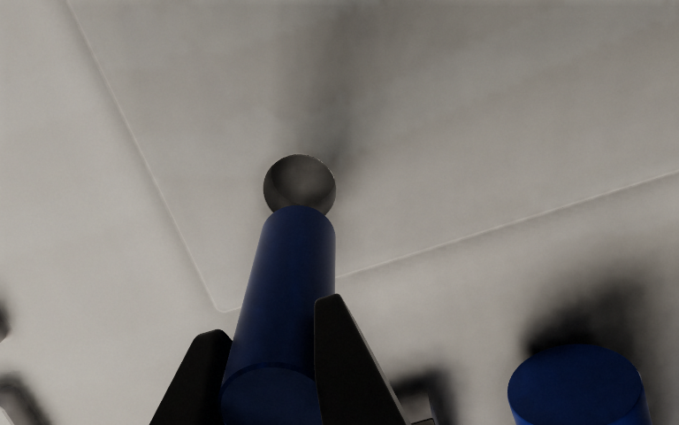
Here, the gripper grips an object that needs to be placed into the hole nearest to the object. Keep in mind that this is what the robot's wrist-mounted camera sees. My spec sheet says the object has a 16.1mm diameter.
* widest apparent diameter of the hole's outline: 73 px
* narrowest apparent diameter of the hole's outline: 68 px
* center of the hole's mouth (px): x=299, y=190
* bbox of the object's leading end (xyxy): [261, 204, 335, 269]
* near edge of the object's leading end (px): x=306, y=205
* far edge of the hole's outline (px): x=292, y=223
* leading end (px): x=298, y=237
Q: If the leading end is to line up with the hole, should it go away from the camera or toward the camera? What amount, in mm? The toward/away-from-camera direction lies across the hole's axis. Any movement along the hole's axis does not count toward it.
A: 6 mm toward
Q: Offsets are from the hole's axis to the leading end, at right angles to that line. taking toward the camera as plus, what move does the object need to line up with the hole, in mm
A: +6 mm
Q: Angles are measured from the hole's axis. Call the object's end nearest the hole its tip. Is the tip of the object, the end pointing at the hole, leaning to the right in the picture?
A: No
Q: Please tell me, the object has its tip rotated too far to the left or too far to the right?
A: Too far to the left.
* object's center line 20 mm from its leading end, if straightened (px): x=289, y=280
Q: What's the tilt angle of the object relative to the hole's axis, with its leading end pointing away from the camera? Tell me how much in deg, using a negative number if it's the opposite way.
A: -6
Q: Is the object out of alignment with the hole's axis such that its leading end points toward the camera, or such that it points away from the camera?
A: toward
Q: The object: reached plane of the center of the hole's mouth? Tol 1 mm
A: no
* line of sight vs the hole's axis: 19°
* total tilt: 6°
